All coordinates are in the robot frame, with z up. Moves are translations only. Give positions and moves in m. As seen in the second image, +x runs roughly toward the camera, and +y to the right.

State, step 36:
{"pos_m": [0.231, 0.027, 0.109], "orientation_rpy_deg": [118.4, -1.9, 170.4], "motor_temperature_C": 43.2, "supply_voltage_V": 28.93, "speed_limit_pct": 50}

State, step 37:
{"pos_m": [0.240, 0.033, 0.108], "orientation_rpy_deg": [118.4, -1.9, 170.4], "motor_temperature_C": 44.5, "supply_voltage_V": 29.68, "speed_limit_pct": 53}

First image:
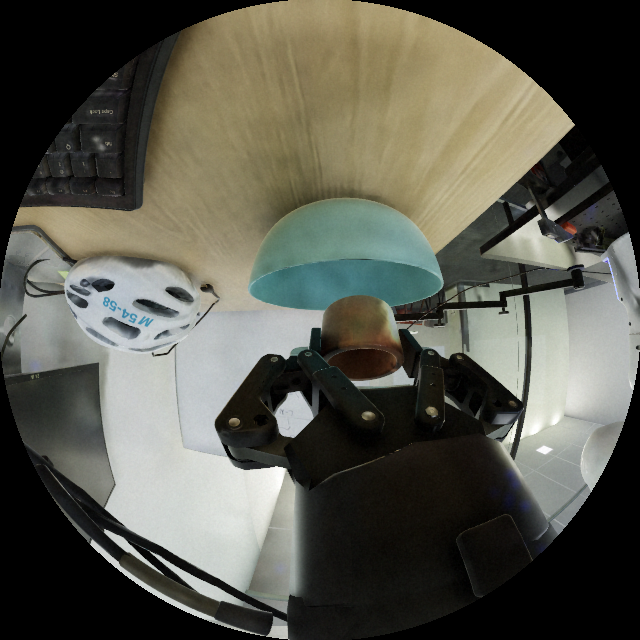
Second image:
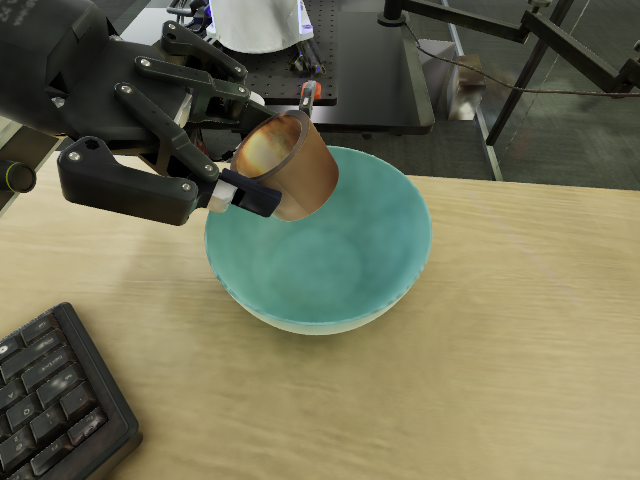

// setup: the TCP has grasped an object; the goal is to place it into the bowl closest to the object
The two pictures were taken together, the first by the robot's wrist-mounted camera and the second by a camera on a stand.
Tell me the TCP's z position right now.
0.108

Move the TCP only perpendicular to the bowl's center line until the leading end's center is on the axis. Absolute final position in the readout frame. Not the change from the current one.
[0.249, 0.043, 0.108]

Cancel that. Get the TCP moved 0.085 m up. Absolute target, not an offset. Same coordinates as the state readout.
[0.240, 0.033, 0.193]

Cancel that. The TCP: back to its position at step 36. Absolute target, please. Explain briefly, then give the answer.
Now at [0.240, 0.033, 0.108]
Move by [-0.009, -0.006, 0.001]
x: 0.240 - 0.009 = 0.231
y: 0.033 - 0.006 = 0.027
z: 0.108 + 0.001 = 0.109
=> [0.231, 0.027, 0.109]
